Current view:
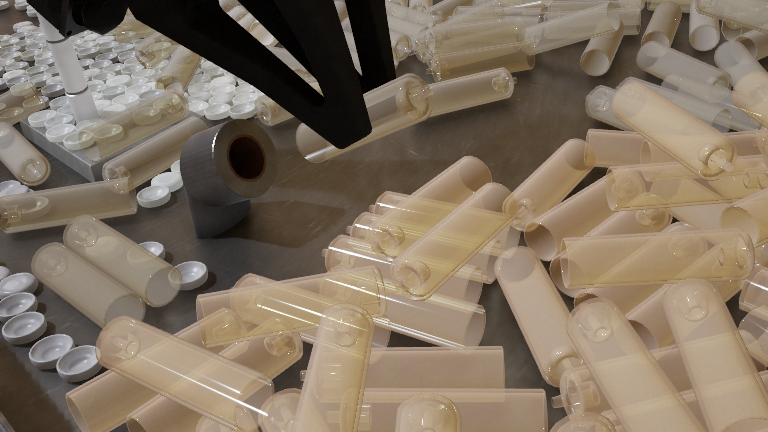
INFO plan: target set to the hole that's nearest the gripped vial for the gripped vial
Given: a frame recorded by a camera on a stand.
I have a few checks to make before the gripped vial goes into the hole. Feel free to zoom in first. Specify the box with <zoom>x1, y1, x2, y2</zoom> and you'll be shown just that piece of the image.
<zoom>180, 0, 510, 330</zoom>
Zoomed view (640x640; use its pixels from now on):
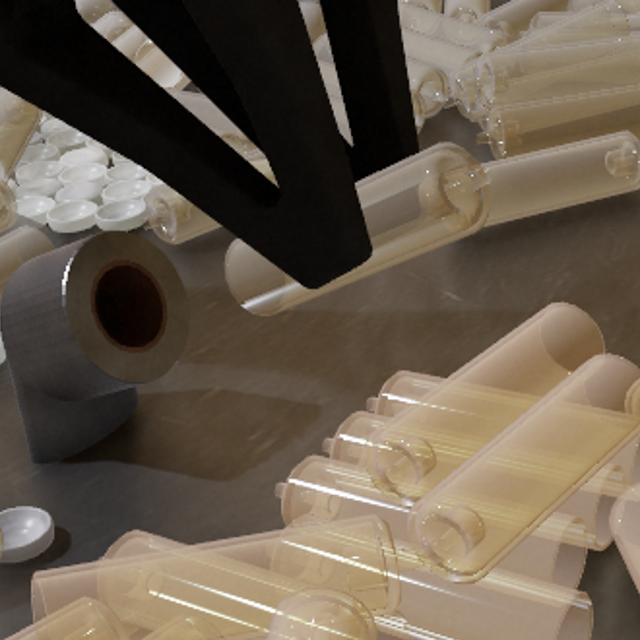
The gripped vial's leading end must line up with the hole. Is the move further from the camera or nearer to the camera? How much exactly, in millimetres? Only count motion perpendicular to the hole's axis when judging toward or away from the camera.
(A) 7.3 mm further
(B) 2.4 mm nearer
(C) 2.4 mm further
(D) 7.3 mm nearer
D
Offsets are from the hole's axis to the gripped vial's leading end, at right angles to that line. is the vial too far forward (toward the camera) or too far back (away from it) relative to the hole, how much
too far back, 7.3 mm
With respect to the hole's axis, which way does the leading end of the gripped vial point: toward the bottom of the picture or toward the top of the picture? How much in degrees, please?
Down, 4°
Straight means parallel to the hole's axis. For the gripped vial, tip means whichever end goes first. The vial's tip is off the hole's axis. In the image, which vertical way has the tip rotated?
Down
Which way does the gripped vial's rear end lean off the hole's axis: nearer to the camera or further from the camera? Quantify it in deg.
Nearer, 1°
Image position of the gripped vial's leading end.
(256, 276)
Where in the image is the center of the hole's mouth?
(129, 306)
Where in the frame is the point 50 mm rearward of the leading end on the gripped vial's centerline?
(466, 184)
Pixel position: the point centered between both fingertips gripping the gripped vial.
(370, 254)
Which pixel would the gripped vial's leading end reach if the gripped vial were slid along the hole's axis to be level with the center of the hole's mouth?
(162, 306)
